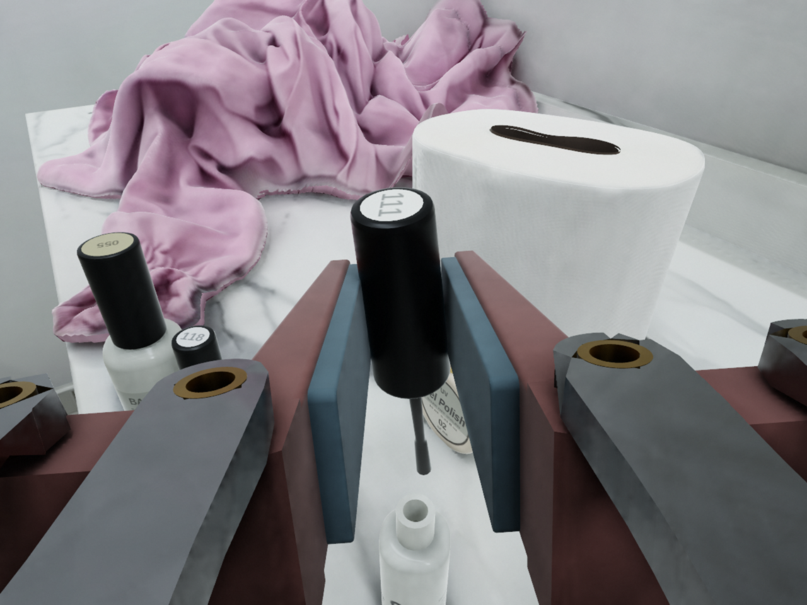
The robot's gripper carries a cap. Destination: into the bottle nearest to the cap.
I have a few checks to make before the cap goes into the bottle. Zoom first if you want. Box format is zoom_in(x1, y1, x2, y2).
zoom_in(280, 360, 480, 560)
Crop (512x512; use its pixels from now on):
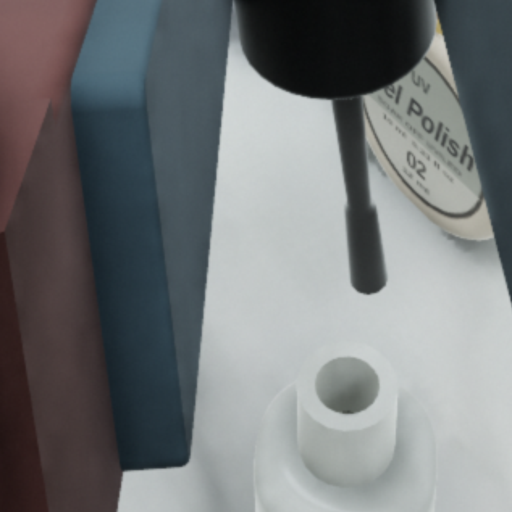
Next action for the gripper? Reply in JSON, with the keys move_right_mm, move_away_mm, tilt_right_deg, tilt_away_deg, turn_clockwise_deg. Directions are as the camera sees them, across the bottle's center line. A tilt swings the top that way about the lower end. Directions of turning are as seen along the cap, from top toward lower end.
{"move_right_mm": -2.0, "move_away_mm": -0.4, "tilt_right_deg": 5, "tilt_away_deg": 5, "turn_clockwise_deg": 0}
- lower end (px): (368,277)
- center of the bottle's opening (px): (347,384)
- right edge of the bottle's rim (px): (380,386)
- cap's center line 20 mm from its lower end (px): (353,155)
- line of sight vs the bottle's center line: 34°
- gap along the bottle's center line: 18 mm
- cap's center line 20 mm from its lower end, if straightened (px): (372,142)
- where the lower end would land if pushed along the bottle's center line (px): (365,382)
